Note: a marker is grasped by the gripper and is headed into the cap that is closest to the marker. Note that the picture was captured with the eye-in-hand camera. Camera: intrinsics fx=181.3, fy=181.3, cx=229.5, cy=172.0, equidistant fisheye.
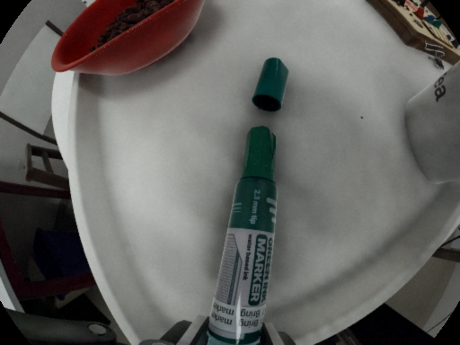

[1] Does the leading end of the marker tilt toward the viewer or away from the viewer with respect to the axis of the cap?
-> Away
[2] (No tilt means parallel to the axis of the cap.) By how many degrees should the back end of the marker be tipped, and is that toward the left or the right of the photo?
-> 9°, toward the left.
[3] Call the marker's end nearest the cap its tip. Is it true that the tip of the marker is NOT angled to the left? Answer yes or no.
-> no
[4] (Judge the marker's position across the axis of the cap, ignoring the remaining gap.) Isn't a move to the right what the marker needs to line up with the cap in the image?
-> No
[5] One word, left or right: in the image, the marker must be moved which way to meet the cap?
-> left
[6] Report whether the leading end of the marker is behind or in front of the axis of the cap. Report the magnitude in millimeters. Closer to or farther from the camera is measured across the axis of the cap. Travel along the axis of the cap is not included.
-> 0 mm
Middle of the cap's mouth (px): (266, 103)
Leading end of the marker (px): (261, 134)
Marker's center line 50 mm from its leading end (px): (251, 229)
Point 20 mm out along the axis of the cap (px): (257, 133)
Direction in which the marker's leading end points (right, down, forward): [0.16, -0.91, 0.39]
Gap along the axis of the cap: 20 mm
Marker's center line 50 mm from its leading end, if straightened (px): (233, 225)
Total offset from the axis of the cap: 3 mm
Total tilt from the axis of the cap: 18°
